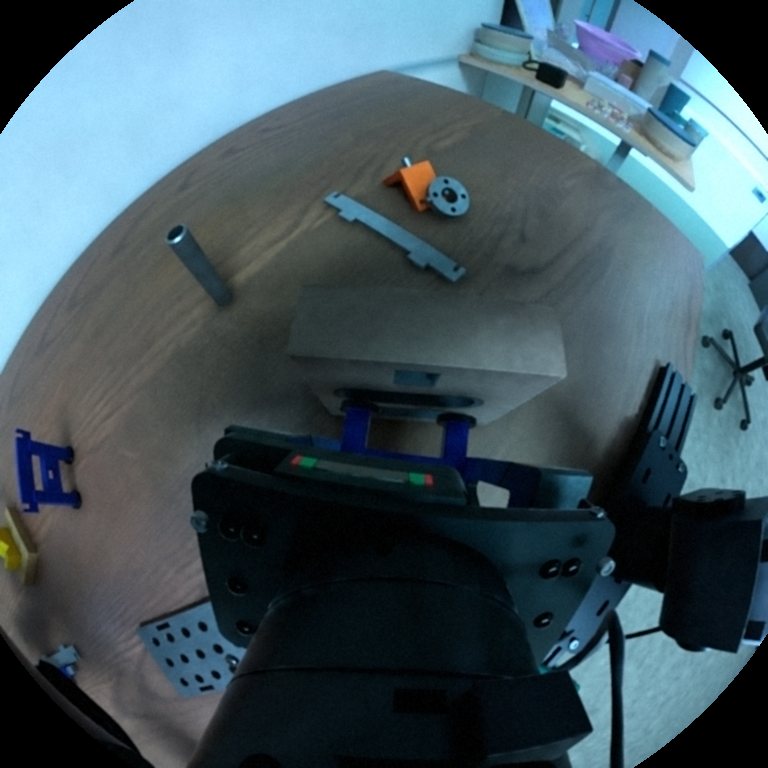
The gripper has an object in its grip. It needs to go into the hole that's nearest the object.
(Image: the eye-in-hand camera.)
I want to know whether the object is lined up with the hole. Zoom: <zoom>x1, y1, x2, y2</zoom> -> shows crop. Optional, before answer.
<zoom>260, 280, 570, 590</zoom>
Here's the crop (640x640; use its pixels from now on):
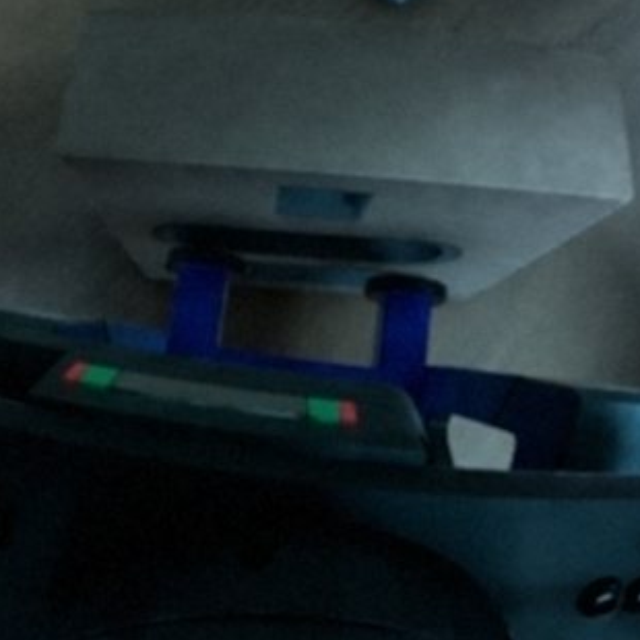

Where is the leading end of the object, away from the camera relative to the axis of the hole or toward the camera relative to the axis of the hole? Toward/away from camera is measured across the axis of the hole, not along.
toward

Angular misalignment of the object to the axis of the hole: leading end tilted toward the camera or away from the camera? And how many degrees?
0 degrees

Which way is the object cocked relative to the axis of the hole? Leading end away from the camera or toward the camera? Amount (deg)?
0 degrees

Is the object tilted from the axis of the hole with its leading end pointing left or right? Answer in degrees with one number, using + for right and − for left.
4
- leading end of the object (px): (307, 272)
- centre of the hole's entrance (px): (308, 246)
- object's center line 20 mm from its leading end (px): (297, 348)
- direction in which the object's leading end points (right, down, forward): [0.14, -0.95, 0.29]
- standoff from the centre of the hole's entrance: 10.1 mm
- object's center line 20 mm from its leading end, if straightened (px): (302, 349)
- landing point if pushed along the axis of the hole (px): (309, 234)
